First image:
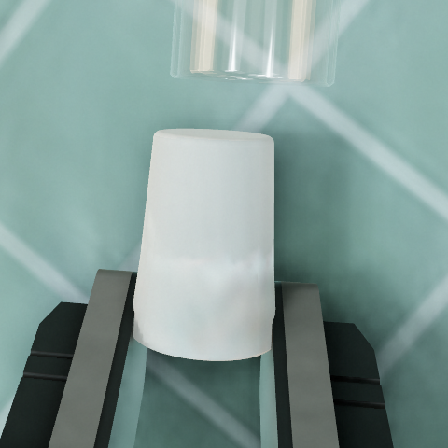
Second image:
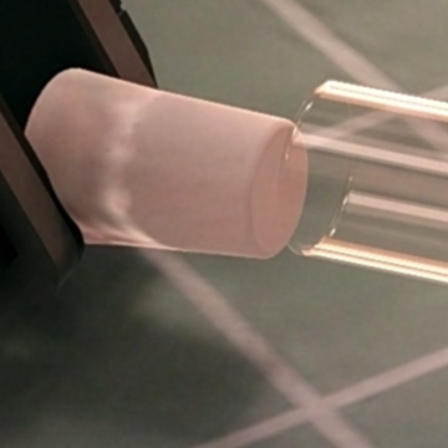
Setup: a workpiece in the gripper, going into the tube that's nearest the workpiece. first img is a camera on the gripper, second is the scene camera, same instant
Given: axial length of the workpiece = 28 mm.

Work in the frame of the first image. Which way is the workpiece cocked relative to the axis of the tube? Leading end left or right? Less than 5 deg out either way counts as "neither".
neither
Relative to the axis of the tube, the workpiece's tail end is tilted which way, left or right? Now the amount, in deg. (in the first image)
Right, 0.6 deg
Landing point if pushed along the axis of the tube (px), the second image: (336, 201)
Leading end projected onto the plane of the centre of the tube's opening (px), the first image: (217, 80)
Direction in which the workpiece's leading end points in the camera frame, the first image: [0.04, -0.99, -0.13]
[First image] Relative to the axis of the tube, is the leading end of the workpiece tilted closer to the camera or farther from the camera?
Closer
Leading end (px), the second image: (279, 189)
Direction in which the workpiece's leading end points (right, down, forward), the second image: [0.93, 0.14, -0.33]
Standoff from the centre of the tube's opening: 0.70 cm
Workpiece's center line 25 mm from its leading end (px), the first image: (203, 315)
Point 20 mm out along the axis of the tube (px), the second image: (154, 133)
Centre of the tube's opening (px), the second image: (315, 166)
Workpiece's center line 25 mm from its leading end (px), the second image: (81, 157)
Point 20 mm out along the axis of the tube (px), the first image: (239, 241)
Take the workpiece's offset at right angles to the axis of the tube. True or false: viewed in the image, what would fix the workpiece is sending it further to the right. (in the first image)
True
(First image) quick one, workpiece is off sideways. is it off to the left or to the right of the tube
to the left
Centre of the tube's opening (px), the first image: (250, 80)
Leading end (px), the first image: (213, 133)
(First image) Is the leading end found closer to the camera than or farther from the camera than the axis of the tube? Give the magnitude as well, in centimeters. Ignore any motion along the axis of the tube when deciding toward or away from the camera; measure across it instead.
Farther, 0.72 cm
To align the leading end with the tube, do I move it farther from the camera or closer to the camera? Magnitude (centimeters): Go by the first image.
Closer, 0.72 cm
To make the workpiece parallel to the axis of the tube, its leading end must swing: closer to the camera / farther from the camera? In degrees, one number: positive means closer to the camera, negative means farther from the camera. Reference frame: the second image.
-0.7
